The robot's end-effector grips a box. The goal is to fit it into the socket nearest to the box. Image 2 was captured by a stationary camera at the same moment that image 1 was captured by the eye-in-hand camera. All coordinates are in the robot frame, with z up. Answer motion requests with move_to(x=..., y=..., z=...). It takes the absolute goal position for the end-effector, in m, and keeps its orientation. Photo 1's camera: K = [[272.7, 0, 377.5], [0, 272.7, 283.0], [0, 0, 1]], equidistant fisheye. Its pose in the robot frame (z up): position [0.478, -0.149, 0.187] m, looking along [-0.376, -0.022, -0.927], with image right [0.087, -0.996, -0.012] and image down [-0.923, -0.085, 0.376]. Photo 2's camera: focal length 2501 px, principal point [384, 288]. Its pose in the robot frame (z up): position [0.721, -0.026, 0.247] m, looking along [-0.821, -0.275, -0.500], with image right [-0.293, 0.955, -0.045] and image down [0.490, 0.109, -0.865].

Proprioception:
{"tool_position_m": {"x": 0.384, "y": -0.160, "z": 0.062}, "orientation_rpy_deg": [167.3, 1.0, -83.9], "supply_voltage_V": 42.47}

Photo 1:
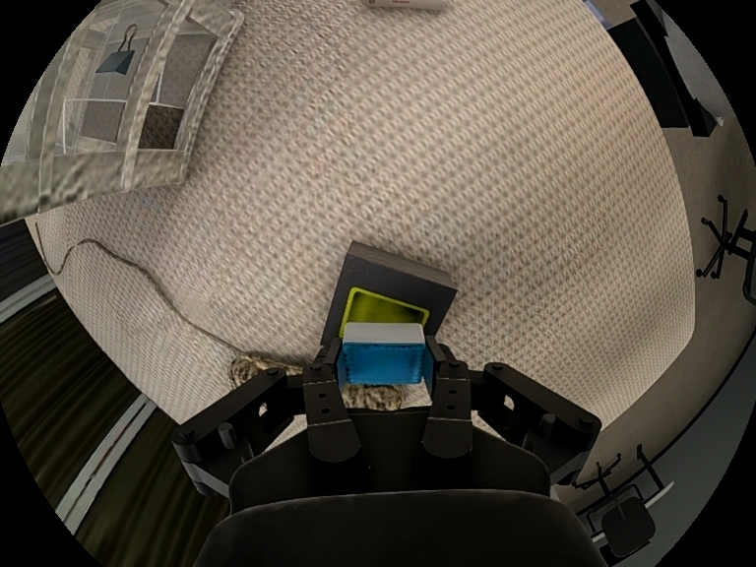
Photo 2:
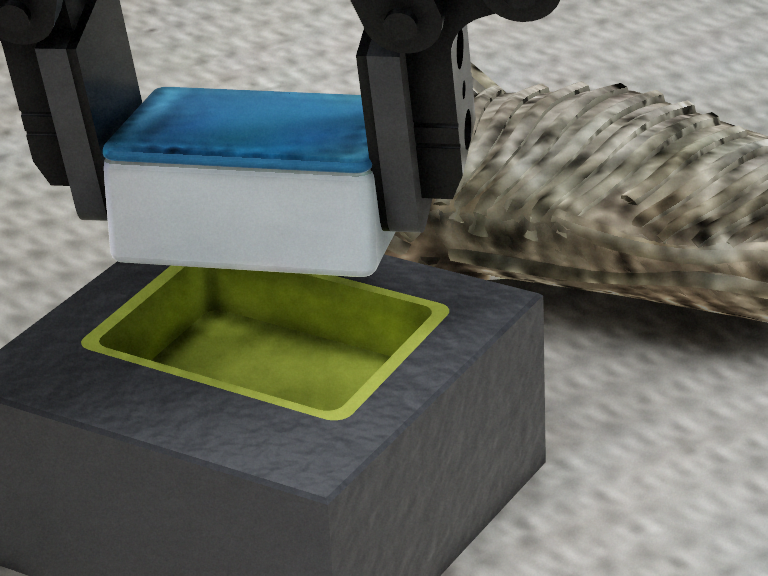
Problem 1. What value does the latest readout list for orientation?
[167.3, 1.0, -83.9]

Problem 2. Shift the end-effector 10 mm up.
move_to(x=0.384, y=-0.160, z=0.072)

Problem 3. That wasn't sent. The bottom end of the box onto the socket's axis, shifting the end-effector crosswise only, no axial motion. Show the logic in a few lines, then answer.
Now at {"x": 0.384, "y": -0.160, "z": 0.062}
Move by {"x": 0.003, "y": 0.001, "z": 0.000}
x: 0.384 + 0.003 = 0.387
y: -0.160 + 0.001 = -0.159
z: 0.062 + 0.000 = 0.062
=> move_to(x=0.387, y=-0.159, z=0.062)
